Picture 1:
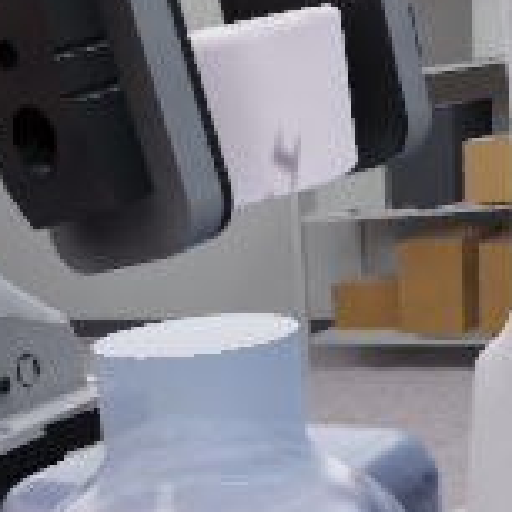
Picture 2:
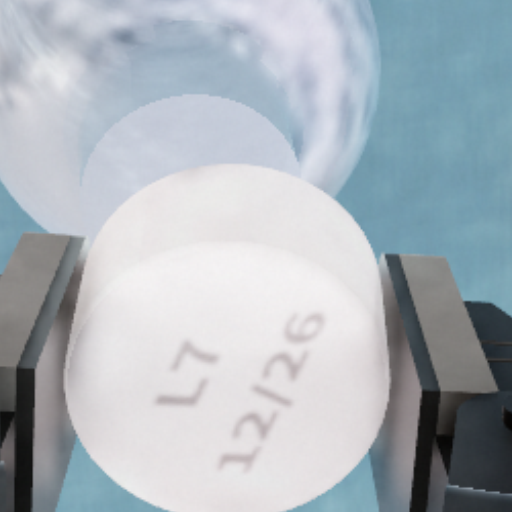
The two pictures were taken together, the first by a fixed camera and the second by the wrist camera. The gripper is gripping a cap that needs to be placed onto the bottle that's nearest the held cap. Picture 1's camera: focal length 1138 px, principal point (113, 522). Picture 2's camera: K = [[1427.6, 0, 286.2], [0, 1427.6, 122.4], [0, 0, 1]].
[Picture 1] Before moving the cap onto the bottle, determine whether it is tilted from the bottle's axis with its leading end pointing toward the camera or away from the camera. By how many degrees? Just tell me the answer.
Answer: Away, 5 degrees

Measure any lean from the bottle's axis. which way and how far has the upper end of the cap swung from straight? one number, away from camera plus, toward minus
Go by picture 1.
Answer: -5°

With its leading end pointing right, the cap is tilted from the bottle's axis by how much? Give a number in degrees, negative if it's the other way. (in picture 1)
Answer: 4

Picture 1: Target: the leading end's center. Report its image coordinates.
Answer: (221, 188)

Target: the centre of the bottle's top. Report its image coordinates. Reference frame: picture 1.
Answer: (195, 334)

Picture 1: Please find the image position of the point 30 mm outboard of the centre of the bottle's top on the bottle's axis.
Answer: (169, 78)

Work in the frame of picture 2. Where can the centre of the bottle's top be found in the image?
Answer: (192, 198)

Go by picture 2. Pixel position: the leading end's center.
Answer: (231, 298)

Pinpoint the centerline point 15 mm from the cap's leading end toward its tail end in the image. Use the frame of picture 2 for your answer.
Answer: (229, 376)

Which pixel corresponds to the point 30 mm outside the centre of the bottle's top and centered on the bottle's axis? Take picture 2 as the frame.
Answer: (213, 334)

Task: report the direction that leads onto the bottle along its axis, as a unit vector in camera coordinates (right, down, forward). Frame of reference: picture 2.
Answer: [-0.13, -0.40, 0.91]

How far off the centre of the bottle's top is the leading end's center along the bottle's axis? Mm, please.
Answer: 17.0 mm

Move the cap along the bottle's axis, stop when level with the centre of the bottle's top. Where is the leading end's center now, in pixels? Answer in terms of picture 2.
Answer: (218, 225)

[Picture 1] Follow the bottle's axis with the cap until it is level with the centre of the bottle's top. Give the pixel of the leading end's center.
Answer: (233, 330)
